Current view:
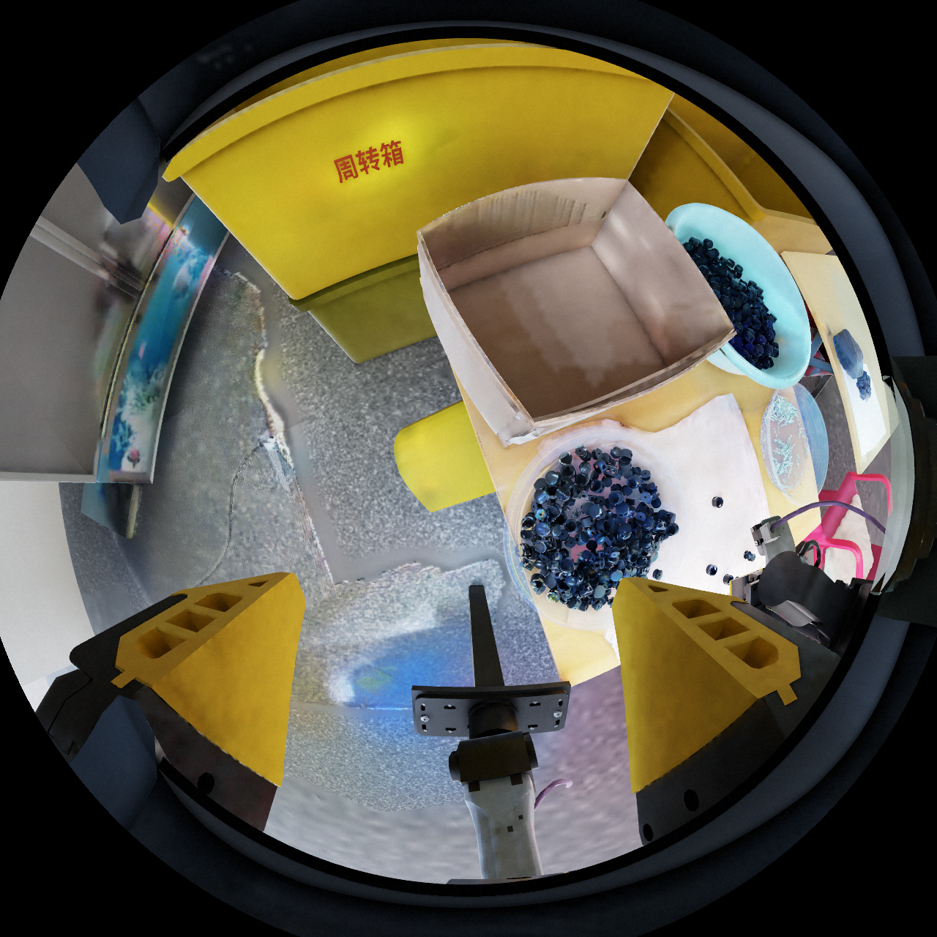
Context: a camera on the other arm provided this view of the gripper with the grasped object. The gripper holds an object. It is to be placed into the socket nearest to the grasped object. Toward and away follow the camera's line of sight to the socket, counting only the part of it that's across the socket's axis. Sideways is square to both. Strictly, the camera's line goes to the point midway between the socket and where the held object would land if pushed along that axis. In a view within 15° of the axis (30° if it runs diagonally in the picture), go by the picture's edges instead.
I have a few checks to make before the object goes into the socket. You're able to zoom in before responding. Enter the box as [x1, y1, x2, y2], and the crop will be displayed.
[700, 540, 800, 640]
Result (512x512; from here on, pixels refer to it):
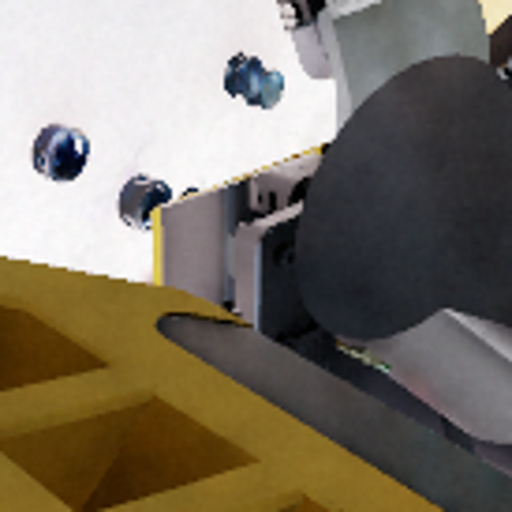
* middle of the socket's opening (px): (155, 207)
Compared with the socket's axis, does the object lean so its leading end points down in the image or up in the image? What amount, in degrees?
Can't tell exactly from this view: somewhere between 13° up and 17° down. A closer look or another angle would help.
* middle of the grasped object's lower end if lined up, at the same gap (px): (188, 218)
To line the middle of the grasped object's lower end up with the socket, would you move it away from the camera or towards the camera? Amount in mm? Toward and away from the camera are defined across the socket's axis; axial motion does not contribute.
1.9 mm away
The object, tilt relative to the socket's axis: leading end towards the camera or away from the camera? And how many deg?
Can't tell exactly from this view: somewhere between 19° towards and 11° away. I'd look again from closer, or from another side.
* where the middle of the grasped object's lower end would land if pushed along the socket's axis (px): (154, 197)
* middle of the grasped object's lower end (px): (187, 208)
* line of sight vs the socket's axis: 48°
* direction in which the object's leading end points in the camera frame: [0.11, 0.02, 0.99]
